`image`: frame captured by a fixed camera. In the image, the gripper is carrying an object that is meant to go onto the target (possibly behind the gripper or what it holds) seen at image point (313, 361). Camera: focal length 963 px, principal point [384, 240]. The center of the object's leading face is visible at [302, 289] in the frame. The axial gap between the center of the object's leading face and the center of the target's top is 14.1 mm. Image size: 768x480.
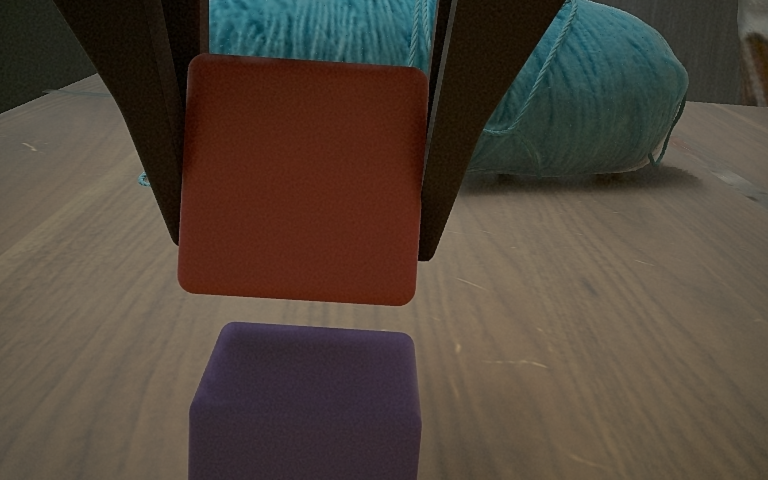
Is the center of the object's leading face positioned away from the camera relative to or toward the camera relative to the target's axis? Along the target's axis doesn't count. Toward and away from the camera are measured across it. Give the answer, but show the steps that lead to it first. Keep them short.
Lower end at [302, 289], target at [313, 361]
Gap along the axis ≈ 14.1 mm
Pushed straight on, it lands at [299, 356]
Its miss has a component of 4.7 px away from the camera
Scale that way ≈ 2.1 px/mm
Offset = 4.7 / 2.1 = 2.2 mm
Final answer: Away
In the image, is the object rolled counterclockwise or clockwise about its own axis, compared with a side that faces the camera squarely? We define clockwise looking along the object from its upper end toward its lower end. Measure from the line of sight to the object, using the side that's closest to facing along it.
Clockwise
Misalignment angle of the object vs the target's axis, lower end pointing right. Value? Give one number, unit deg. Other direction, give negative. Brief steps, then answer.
Lower end at [302, 289]
30 mm back along its center line: [312, 134]
If it were straight, that would be at [310, 136]
The difference has a component of 1.0 px right
At about 5.34 px/mm, that's 1.0 / 5.34 = 0.2 mm
Its upper end leans asin(0.2 / 30) = 0° that way
Final answer: 0
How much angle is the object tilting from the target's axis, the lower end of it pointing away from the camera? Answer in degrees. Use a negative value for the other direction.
-14
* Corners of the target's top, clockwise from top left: [225, 317], [412, 329], [420, 416], [190, 402]
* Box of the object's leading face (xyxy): [176, 274, 412, 309]
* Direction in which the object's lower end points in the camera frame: [-0.06, 1.00, 0.05]
